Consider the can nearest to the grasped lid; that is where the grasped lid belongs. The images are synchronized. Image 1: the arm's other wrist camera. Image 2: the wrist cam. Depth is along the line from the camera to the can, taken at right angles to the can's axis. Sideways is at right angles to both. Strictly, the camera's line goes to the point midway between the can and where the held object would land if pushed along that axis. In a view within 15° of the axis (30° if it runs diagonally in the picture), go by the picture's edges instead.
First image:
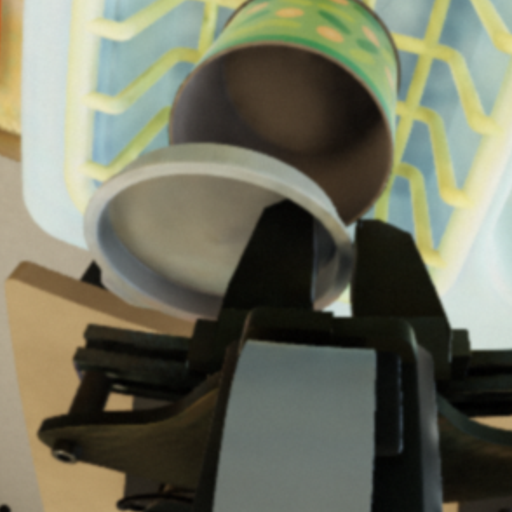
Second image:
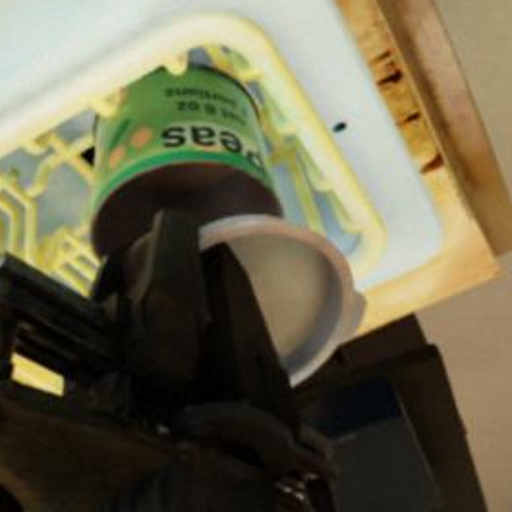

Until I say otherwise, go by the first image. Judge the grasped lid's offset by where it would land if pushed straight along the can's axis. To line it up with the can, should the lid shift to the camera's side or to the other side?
the camera's side
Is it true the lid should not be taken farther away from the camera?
Yes
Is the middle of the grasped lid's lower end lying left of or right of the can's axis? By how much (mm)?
5.5 mm left
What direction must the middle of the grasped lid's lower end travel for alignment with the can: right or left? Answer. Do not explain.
Right
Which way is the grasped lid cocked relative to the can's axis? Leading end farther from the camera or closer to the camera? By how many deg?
11° closer
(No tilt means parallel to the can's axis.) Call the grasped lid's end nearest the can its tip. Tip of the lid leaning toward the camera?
Yes
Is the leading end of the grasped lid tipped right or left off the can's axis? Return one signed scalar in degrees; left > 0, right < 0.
+9
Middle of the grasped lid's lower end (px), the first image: (222, 227)
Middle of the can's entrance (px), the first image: (277, 148)
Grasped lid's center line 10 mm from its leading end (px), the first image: (215, 258)
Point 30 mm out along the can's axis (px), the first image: (253, 210)
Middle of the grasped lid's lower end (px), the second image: (238, 298)
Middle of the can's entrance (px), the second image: (188, 233)
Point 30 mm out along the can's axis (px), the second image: (196, 310)
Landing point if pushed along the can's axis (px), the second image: (226, 231)
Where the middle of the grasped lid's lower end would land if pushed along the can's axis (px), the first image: (246, 172)
